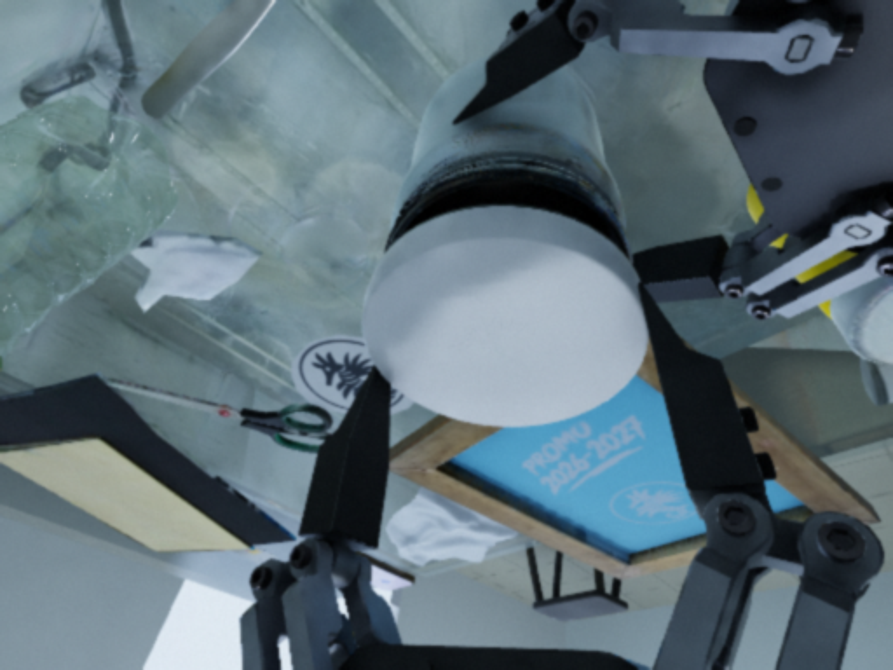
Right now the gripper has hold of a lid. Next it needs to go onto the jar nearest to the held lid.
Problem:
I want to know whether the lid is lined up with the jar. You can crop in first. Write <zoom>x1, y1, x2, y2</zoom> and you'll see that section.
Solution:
<zoom>300, 30, 760, 490</zoom>
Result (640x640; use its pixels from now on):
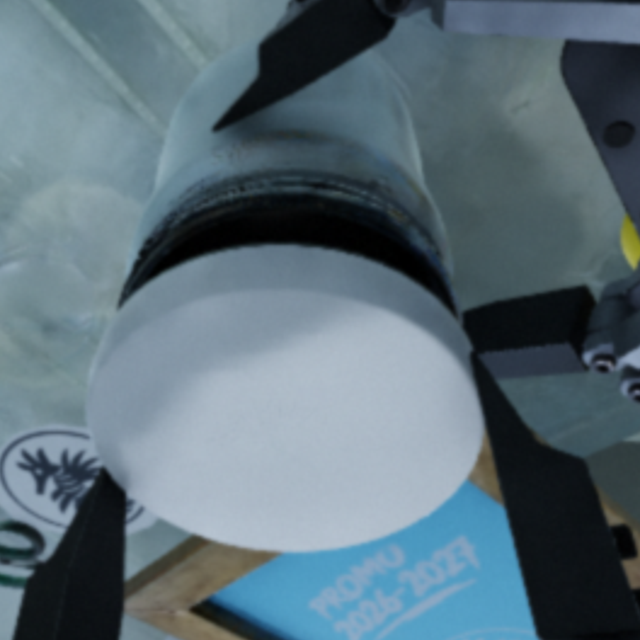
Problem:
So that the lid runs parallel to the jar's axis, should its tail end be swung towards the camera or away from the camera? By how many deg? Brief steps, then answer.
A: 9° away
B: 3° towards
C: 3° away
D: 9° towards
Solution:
Leading end at [278, 407]
10 mm back along its center line: [277, 439]
If it were straight, that would be at [278, 437]
The difference has a component of 1.8 px away from the camera
At about 3.19 px/mm, that's 1.8 / 3.19 = 0.6 mm
Its tail end leans asin(0.6 / 10) = 3° that way, so its leading end points towards the camera
=> B
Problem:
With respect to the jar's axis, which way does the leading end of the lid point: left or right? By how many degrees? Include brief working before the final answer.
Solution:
Leading end at [278, 407]
10 mm back along its center line: [277, 439]
If it were straight, that would be at [278, 437]
The difference has a component of 1.2 px left
At about 4.52 px/mm, that's 1.2 / 4.52 = 0.3 mm
Its tail end leans asin(0.3 / 10) = 2° that way, so its leading end points right
=> 2° right
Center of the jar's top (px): [282, 365]
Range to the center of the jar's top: 16.5 cm
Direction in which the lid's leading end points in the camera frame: [0.12, -0.73, 0.68]
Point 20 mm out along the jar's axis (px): [281, 419]
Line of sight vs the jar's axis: 38°
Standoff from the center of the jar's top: 16.1 mm
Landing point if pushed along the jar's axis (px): [279, 364]
